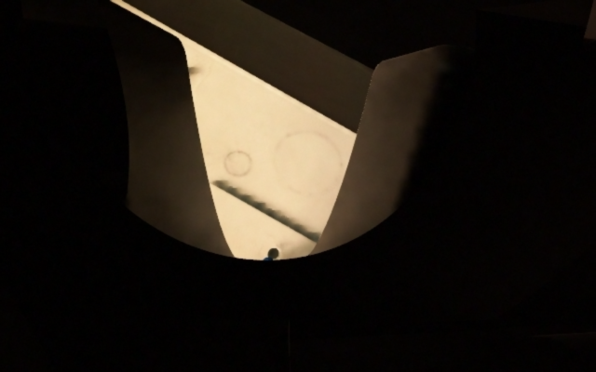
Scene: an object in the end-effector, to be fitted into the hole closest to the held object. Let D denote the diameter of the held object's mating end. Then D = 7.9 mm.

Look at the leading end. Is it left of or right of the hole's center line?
Left

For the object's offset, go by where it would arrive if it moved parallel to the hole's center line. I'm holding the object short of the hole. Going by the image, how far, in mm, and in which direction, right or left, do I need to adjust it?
4.5 mm, right

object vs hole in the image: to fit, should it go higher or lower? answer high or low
high

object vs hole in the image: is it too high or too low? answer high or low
low
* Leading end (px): [267, 262]
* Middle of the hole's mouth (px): [273, 254]
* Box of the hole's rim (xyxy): [267, 248, 279, 260]
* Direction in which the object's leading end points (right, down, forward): [-0.16, 0.01, 0.99]
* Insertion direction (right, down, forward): [-0.15, 0.25, 0.96]

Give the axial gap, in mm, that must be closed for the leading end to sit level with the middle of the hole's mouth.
Can't tell exactly from nearly end-on: probably 12 to 30 mm. A side view would settle it.
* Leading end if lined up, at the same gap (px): [274, 255]
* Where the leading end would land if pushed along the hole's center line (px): [267, 260]
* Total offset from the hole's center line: 6.4 mm
